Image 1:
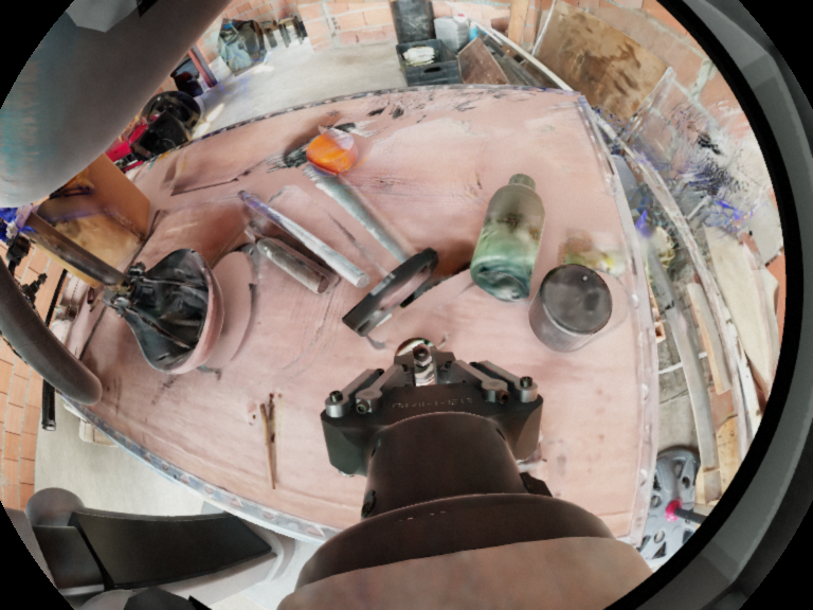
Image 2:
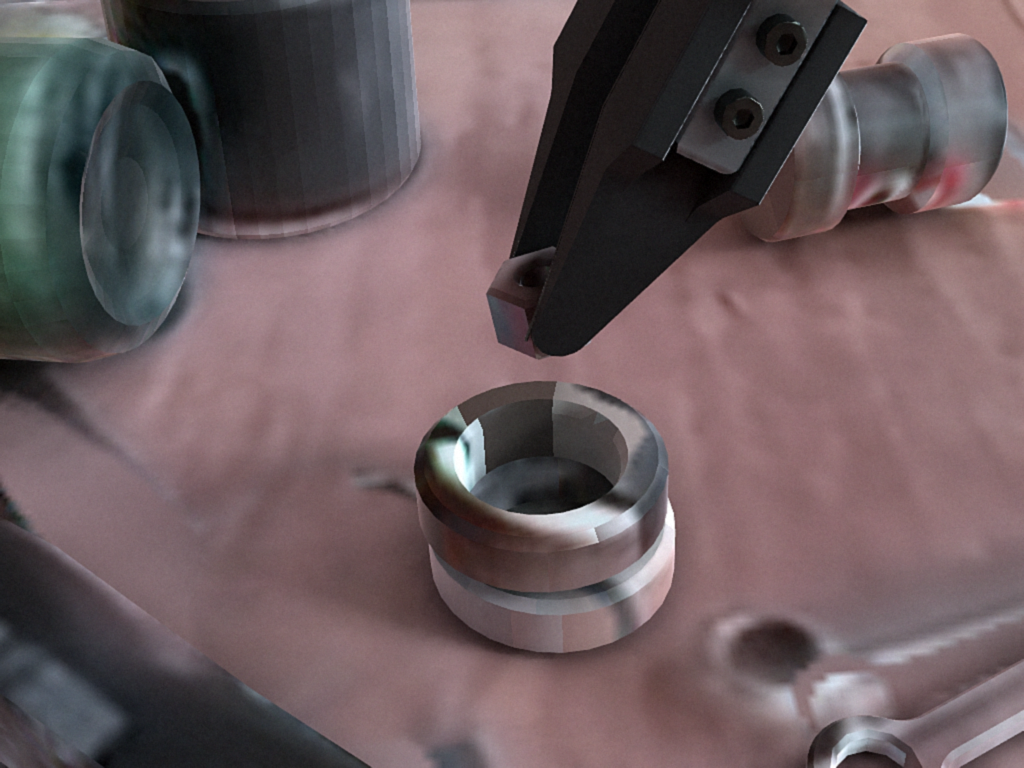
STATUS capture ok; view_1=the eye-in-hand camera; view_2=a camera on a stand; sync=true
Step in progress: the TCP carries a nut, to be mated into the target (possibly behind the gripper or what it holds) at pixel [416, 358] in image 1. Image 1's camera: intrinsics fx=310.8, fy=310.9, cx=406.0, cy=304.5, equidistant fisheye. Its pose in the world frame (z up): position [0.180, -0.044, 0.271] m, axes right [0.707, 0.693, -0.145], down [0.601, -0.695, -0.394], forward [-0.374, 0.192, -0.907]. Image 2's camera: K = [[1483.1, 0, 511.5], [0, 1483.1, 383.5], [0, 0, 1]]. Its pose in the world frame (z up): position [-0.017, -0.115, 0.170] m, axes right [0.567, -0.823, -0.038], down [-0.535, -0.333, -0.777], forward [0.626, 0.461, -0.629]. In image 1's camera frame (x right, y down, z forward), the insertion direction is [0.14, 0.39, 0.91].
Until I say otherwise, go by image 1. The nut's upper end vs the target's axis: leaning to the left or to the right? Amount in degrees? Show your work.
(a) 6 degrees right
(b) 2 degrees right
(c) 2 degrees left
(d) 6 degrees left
Lower end at (421, 357)
10 mm back along its center line: (421, 352)
If it were straight, that would be at (420, 354)
The difference has a component of 1.3 px to the right
At about 1.36 px/mm, that's 1.3 / 1.36 = 1.0 mm
Its upper end leans asin(1.0 / 10) = 6° that way, so its lower end points to the left
Answer: a

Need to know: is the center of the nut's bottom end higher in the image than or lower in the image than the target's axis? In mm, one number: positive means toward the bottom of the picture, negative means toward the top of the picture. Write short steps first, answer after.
Lower end at (421, 357), target at (416, 358)
Gap along the axis ≈ 17.8 mm
Pushed straight in, it lands at (423, 362)
Its miss has a component of 4.0 px toward the bottom of the picture
Scale that way ≈ 1.18 px/mm
Offset = 4.0 / 1.18 = 3.4 mm
Answer: 3.4

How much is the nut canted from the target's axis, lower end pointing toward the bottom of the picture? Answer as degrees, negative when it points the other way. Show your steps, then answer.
Lower end at (421, 357)
10 mm back along its center line: (421, 352)
If it were straight, that would be at (420, 354)
The difference has a component of 1.9 px toward the top of the picture
At about 1.32 px/mm, that's 1.9 / 1.32 = 1.4 mm
Its upper end leans asin(1.4 / 10) = 8° that way, so its lower end points toward the bottom of the picture
Answer: 8
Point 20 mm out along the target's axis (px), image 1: (413, 352)
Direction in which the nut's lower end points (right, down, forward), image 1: [0.04, 0.53, 0.85]
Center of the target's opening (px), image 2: (540, 454)
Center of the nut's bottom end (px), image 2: (552, 331)
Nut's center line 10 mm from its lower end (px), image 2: (539, 272)
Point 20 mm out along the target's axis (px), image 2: (536, 347)
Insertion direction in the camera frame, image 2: [0.04, 0.78, 0.63]
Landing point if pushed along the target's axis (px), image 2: (554, 425)
